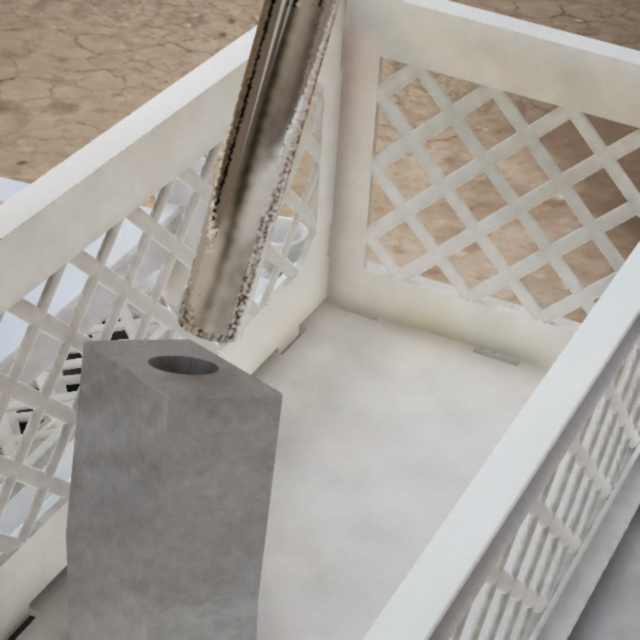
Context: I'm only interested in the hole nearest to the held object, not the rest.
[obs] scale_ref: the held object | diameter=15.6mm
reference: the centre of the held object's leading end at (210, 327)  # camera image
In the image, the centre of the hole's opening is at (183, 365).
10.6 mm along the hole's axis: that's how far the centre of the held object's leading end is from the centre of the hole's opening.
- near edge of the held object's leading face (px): (207, 340)
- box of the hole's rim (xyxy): [147, 355, 219, 374]
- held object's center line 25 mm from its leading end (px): (237, 229)
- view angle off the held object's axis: 66°
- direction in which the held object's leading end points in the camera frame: [-0.27, 0.88, 0.38]
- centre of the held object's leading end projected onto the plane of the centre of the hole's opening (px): (205, 370)
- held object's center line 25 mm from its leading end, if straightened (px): (221, 220)
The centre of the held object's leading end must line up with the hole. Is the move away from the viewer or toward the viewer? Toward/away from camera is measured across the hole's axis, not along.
away
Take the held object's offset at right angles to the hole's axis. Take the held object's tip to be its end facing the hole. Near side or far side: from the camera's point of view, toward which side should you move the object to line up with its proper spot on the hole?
Far side
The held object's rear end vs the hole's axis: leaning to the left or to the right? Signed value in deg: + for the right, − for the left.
+9
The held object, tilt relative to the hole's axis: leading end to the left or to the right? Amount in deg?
9° left
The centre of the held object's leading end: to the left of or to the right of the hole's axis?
right
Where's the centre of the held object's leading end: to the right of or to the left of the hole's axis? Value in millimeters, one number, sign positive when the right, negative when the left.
+5
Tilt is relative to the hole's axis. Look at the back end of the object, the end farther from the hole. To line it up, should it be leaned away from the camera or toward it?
Away
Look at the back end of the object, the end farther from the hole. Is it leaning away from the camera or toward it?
Toward it
